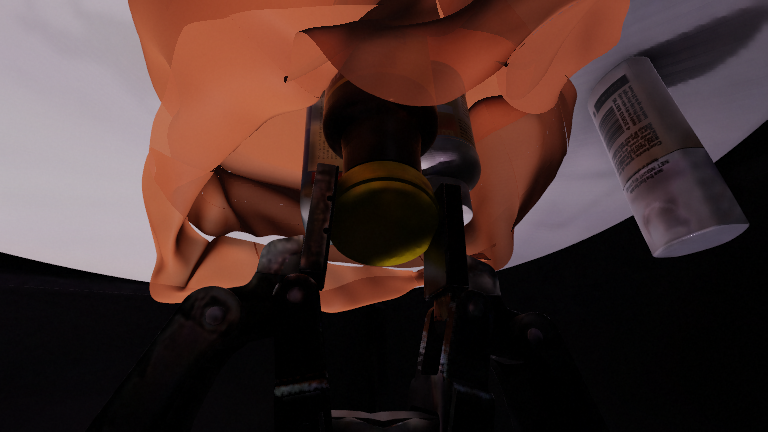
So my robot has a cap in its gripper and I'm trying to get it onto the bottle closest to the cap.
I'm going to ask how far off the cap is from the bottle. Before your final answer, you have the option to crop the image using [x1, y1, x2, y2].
[290, 130, 470, 310]
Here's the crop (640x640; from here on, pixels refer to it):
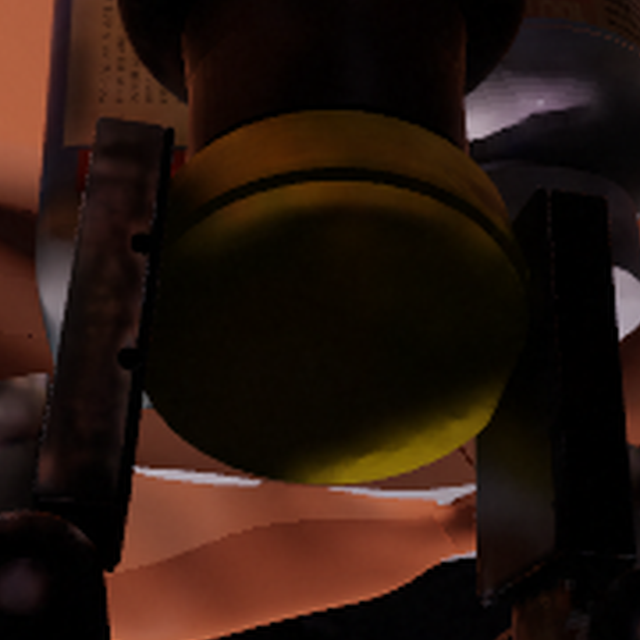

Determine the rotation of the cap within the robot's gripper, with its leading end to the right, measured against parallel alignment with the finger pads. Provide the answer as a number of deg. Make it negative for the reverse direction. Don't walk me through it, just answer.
0

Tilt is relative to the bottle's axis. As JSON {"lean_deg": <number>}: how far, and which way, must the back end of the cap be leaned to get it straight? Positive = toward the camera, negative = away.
{"lean_deg": -21}

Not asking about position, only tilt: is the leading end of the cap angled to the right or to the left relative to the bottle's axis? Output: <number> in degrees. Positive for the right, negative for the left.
-1

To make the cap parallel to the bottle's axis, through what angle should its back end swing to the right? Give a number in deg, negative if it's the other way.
-1

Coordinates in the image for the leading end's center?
(327, 269)

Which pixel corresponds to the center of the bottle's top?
(329, 189)

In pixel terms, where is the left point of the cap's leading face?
(140, 278)

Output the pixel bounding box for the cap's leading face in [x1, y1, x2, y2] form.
[139, 109, 512, 397]

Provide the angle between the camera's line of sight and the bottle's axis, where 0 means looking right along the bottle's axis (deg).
57°

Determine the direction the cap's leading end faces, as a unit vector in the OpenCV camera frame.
[-0.05, -0.67, 0.74]

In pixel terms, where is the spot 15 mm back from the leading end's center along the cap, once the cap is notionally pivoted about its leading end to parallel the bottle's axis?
(331, 400)

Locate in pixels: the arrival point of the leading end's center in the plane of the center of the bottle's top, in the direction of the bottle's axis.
(325, 191)
